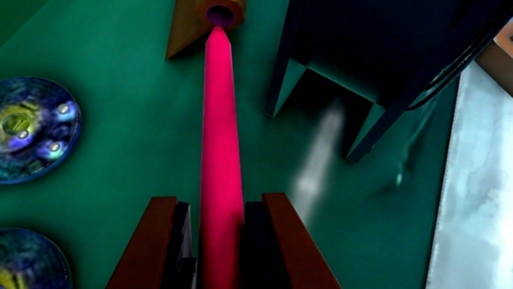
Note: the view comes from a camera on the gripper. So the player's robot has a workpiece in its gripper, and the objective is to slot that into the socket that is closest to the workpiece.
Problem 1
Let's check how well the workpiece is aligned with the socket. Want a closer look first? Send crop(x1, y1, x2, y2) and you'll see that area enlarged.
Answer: crop(150, 0, 310, 160)
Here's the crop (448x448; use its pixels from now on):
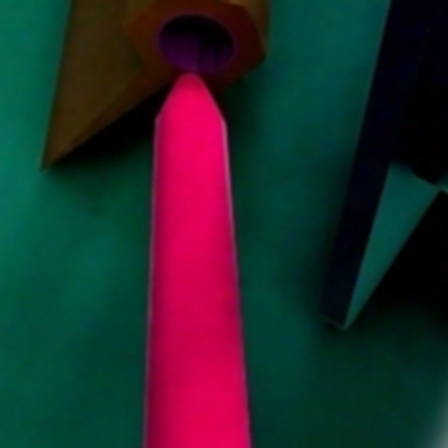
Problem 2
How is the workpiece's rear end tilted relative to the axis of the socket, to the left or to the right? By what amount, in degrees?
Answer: 3° right
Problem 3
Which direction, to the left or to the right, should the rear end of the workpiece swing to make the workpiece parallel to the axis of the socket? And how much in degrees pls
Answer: 3° left
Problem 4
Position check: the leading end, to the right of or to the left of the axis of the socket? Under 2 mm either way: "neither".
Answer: neither
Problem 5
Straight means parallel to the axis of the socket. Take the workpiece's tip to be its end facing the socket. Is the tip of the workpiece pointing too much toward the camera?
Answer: No
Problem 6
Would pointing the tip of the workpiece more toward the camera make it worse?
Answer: No
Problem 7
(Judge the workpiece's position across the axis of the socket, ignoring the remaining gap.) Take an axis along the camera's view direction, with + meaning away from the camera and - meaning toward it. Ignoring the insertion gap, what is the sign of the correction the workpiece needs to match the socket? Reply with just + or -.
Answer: -
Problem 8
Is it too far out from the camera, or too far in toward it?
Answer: Too far out from the camera, 6 mm.
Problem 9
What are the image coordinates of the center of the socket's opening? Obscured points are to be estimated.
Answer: (196, 44)
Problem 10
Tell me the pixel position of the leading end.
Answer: (189, 88)
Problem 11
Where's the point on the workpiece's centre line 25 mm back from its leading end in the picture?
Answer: (191, 187)
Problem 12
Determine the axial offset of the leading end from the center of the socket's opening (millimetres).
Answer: 2
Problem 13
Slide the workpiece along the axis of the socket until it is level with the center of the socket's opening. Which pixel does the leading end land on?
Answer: (190, 77)
